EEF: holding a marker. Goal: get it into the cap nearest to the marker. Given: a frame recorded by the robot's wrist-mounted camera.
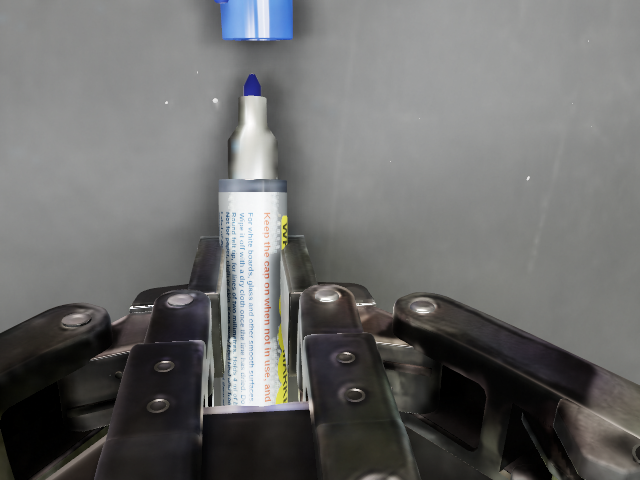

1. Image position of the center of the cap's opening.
x=257, y=39
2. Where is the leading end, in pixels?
x=252, y=73
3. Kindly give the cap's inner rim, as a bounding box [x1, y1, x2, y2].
[231, 39, 283, 40]
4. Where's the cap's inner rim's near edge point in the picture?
x=258, y=39
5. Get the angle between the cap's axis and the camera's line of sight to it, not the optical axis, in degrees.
89°
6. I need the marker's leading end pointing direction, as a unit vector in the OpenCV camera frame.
[0.00, -1.00, -0.07]
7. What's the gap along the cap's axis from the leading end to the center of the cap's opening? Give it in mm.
8.2 mm
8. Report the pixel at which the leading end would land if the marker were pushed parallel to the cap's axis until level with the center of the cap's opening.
x=250, y=40
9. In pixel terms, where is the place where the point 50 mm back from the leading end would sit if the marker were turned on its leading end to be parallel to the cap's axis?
x=259, y=255
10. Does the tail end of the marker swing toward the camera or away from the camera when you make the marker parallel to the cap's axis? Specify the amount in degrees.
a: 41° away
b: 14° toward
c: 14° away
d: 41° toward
c
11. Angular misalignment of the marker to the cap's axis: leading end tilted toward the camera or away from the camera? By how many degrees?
away, 14°
